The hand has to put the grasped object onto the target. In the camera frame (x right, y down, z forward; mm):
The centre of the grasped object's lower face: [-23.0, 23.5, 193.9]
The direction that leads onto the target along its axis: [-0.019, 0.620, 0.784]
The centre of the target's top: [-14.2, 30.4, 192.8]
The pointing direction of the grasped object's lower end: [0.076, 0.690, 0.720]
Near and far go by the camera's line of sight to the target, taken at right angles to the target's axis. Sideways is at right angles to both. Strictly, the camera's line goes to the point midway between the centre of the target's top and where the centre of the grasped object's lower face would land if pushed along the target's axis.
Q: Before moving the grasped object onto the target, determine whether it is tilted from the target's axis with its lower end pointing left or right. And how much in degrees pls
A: Right, 4.5°
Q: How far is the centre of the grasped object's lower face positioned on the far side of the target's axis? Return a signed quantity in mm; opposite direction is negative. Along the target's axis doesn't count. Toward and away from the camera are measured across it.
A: 7.5
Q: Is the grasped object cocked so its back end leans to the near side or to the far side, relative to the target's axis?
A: Far side
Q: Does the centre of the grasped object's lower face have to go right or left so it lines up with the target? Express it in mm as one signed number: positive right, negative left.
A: 7.8
